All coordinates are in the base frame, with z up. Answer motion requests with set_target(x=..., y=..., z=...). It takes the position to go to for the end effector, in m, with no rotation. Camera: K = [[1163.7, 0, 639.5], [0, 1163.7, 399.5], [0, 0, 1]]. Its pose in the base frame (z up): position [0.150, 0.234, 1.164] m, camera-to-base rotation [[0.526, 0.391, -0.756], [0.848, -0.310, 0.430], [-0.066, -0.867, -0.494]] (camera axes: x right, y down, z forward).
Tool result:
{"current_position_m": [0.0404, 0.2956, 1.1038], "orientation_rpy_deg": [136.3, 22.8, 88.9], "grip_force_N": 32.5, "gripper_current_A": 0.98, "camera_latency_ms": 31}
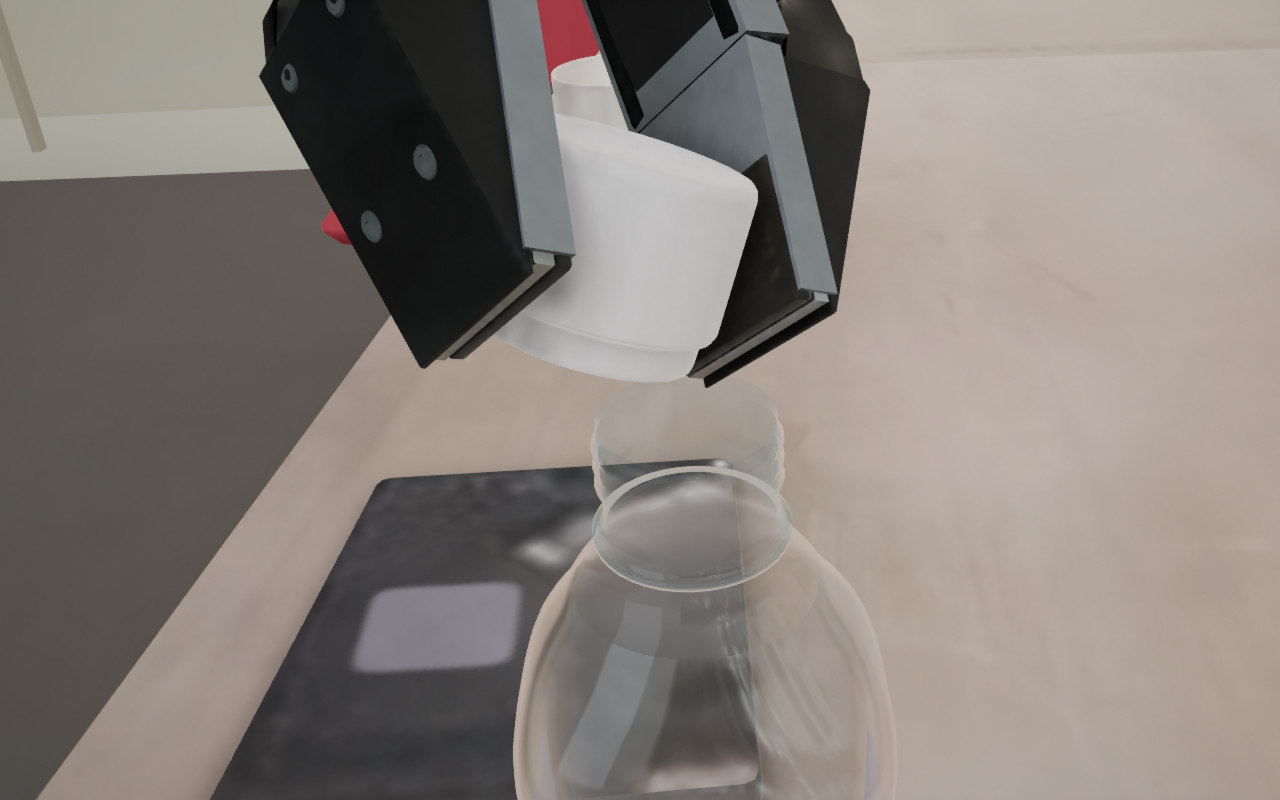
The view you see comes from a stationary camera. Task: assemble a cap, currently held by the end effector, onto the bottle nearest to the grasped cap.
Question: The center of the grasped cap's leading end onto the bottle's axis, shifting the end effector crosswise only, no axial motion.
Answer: set_target(x=0.0419, y=0.3094, z=1.1038)
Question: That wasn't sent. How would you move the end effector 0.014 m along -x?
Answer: set_target(x=0.0264, y=0.2956, z=1.1038)
